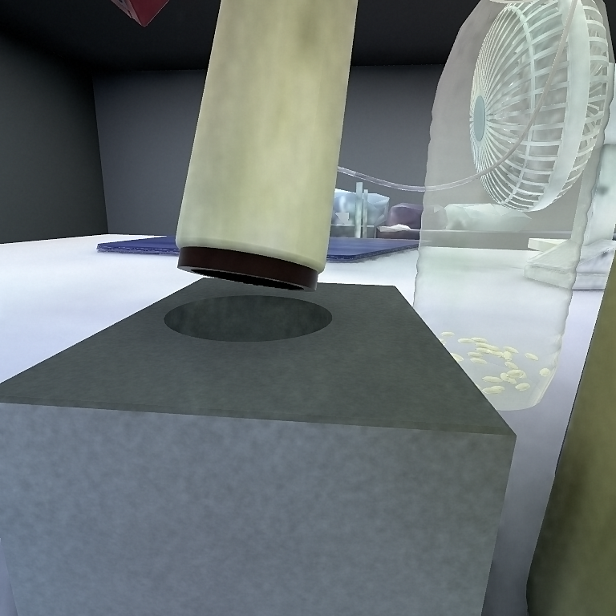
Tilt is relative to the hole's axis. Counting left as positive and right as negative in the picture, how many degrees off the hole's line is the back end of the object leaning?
-10°
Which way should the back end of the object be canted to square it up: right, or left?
It should be canted left.
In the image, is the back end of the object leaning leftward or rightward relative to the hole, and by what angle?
Rightward, 10°
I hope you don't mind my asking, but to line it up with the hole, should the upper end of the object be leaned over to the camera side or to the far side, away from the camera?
Camera side
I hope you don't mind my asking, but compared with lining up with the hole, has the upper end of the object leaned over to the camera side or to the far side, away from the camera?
Far side
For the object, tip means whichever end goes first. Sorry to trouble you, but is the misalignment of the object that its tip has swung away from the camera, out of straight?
No
